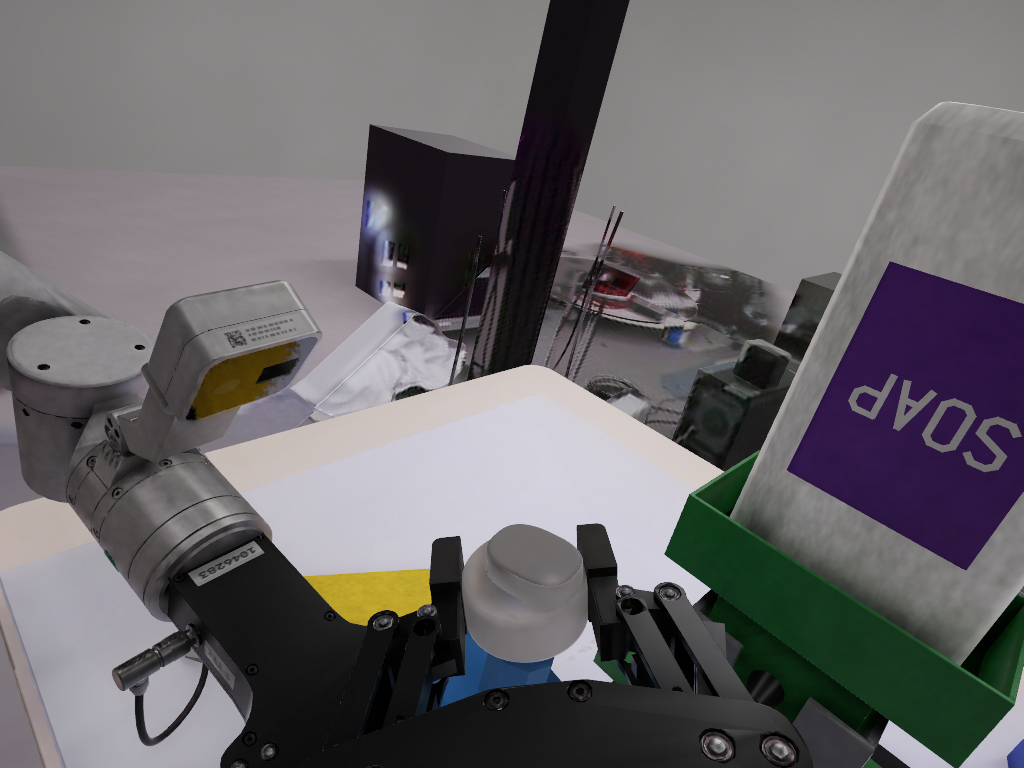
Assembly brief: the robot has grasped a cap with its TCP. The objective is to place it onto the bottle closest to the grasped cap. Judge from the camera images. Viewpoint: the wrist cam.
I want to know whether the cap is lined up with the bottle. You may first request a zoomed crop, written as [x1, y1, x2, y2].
[430, 520, 640, 730]
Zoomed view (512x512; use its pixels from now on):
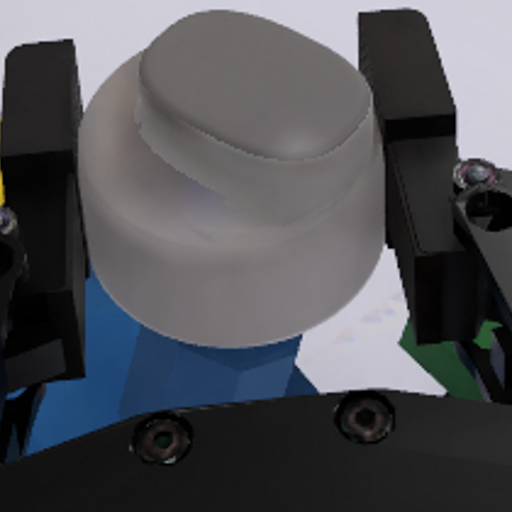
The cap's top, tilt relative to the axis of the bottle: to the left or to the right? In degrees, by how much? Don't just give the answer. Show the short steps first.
Lower end at x=235, y=219
20 mm back along its center line: x=225, y=86
If it were straight, that would be at x=275, y=86
The difference has a component of 47.8 px to the left
At about 9.51 px/mm, that's 47.8 / 9.51 = 5.0 mm
Its top leans asin(5.0 / 20) = 14° that way, so its lower end points to the right
Final answer: left, 14°
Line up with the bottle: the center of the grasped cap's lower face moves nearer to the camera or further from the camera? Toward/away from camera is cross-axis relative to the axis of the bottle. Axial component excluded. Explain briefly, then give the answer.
Lower end at x=235, y=219, bottle at x=232, y=297
Gap along the axis ≈ 5.1 mm
Pushed straight on, it lands at x=226, y=251
Its miss has a component of 42.0 px further from the camera
Scale that way ≈ 7.09 px/mm
Offset = 42.0 / 7.09 = 5.9 mm
Final answer: nearer
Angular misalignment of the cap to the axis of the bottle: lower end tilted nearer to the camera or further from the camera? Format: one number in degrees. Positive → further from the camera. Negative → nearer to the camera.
5
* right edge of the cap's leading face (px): x=384, y=244
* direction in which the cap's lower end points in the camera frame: [0.07, 0.88, 0.47]
